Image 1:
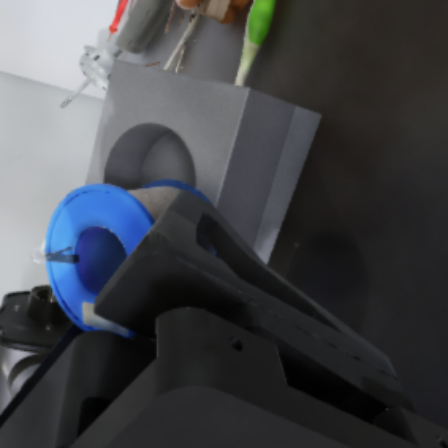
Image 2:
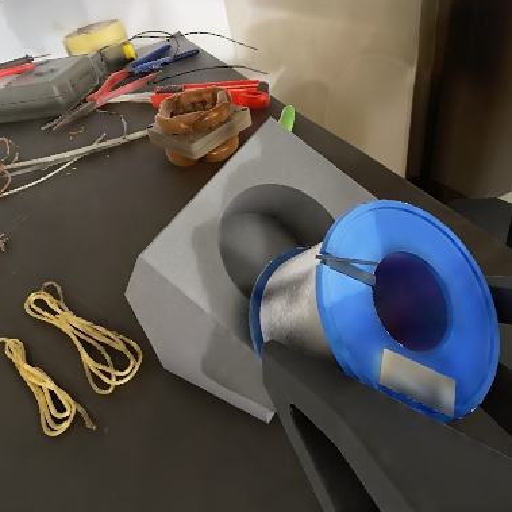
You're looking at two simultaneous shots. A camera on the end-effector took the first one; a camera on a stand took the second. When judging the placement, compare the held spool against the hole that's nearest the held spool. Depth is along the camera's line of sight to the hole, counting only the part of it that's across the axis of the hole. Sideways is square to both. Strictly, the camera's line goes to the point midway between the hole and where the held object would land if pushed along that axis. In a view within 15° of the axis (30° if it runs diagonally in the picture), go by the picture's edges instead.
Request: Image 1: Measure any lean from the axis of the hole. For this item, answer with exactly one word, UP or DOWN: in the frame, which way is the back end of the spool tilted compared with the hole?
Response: DOWN
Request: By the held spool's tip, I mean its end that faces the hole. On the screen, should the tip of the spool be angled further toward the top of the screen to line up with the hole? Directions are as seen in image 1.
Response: No
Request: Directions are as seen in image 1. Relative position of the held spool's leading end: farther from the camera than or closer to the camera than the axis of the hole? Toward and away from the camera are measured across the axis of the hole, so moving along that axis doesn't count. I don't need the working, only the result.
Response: closer
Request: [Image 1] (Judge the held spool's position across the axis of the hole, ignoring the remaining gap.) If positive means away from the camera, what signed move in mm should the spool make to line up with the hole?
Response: +13.1 mm
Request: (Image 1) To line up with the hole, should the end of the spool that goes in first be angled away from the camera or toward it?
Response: toward
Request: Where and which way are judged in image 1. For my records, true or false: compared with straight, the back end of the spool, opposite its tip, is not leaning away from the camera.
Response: True
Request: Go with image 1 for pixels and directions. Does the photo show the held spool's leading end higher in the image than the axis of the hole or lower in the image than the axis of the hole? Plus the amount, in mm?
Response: 23.5 mm lower
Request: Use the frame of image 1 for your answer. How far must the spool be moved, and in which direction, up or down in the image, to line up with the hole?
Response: 23.5 mm up
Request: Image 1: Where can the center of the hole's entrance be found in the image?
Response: (146, 182)
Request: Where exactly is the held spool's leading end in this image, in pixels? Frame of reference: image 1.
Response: (170, 239)
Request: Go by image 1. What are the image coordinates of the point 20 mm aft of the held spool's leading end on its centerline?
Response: (139, 249)
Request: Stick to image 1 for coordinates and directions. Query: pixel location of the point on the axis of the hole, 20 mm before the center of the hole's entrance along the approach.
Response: (112, 181)
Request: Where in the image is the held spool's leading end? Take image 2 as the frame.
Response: (318, 321)
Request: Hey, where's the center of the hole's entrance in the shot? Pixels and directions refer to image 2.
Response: (286, 245)
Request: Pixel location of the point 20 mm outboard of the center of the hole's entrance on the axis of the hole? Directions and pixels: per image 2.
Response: (313, 221)
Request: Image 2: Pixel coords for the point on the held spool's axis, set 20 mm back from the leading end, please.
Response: (357, 312)
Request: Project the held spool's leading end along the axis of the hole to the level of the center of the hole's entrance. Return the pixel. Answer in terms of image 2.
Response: (313, 323)
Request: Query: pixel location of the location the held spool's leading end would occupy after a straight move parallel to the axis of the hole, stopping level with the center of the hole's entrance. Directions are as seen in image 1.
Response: (175, 239)
